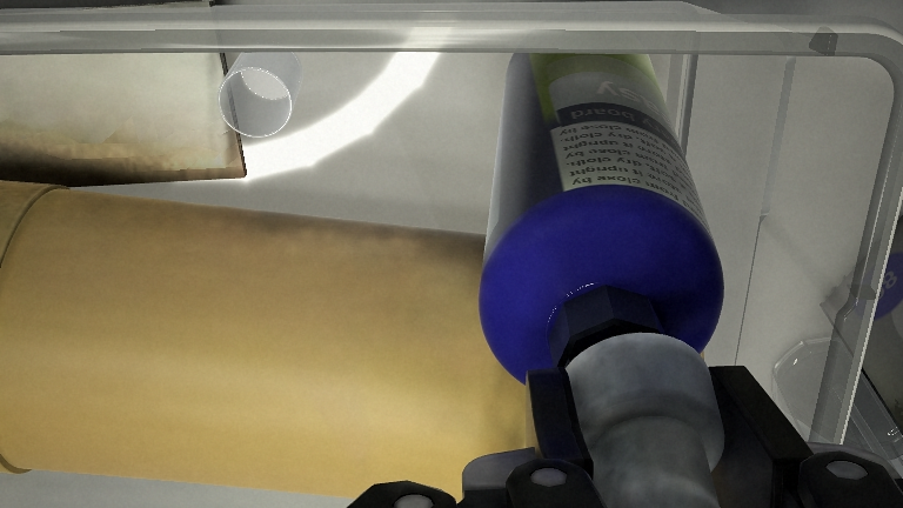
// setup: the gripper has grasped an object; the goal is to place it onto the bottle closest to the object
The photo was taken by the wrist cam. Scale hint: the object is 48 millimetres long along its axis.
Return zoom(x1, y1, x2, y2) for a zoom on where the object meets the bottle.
zoom(470, 158, 820, 508)
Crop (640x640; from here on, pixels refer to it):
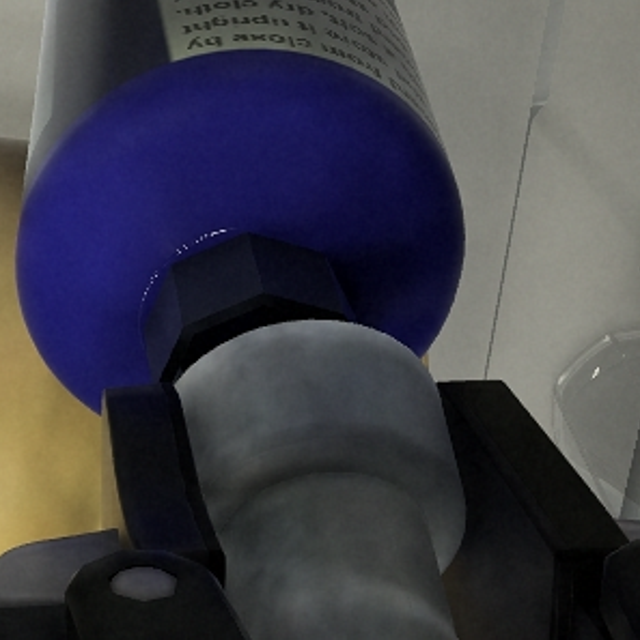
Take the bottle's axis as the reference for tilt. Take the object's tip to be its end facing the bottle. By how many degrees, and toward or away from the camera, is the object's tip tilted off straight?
6 degrees, toward the camera.
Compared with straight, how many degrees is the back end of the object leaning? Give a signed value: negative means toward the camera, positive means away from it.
+6°
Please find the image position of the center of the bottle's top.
(264, 385)
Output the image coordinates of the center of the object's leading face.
(297, 425)
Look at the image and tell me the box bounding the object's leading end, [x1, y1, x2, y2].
[156, 318, 439, 522]
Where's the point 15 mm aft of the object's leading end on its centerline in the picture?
(326, 538)
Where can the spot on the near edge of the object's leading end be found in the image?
(270, 322)
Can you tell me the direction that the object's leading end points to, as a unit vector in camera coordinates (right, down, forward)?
[-0.02, -0.57, 0.82]
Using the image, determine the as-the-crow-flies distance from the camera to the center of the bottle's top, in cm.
17.9 cm
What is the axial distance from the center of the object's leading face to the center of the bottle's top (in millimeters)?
7.3
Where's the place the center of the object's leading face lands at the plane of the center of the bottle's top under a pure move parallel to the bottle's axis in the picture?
(285, 381)
